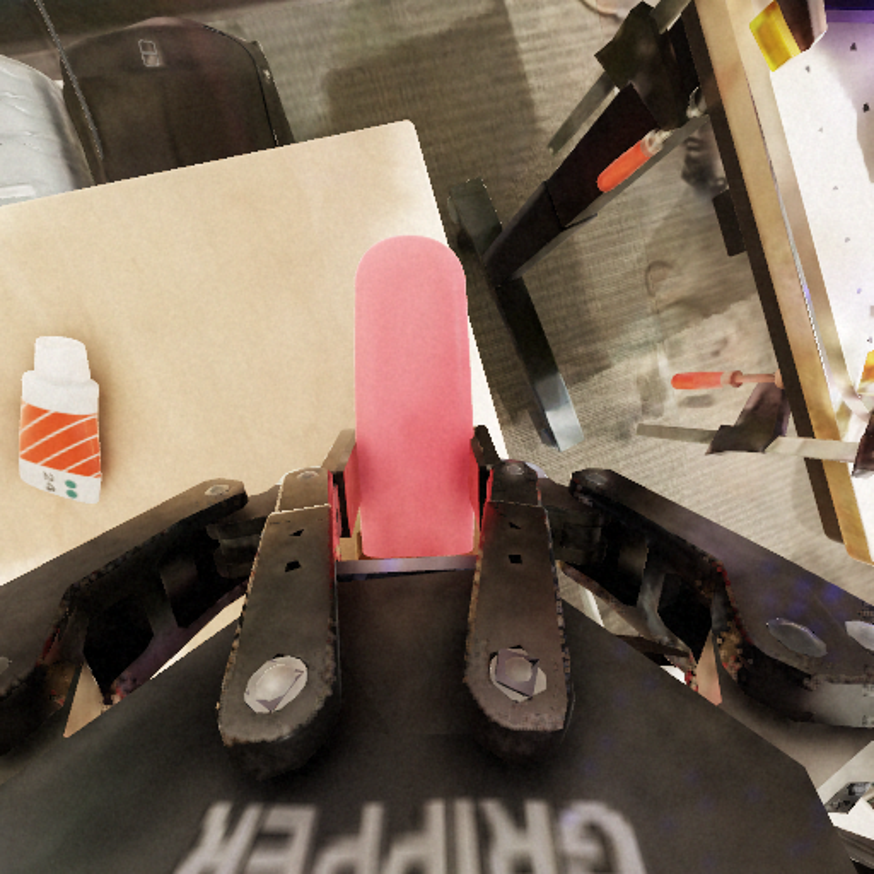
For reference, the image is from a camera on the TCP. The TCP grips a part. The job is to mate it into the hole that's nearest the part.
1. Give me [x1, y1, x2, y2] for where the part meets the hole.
[200, 180, 730, 710]
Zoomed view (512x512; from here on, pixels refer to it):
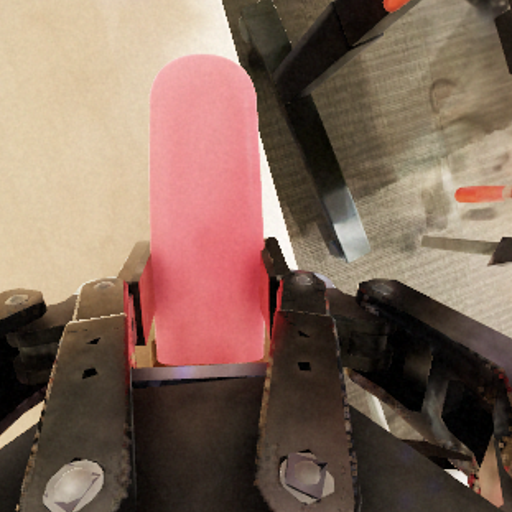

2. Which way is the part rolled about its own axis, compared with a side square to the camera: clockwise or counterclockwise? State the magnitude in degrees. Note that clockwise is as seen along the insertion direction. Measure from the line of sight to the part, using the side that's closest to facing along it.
Clockwise, 1°

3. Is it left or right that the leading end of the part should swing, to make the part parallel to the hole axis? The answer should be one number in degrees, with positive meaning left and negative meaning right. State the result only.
0

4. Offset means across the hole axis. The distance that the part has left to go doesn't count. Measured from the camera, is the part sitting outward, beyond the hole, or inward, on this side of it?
Inward

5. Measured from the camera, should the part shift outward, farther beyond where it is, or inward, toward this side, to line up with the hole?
Outward

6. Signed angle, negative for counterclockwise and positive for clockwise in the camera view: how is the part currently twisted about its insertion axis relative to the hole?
8°
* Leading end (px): [210, 347]
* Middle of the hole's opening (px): [205, 347]
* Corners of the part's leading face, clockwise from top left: [162, 335], [259, 332], [265, 362], [155, 366]
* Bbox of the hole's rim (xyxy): [149, 326, 266, 374]
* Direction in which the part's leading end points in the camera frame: [0.01, 0.94, 0.34]
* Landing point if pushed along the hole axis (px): [211, 350]
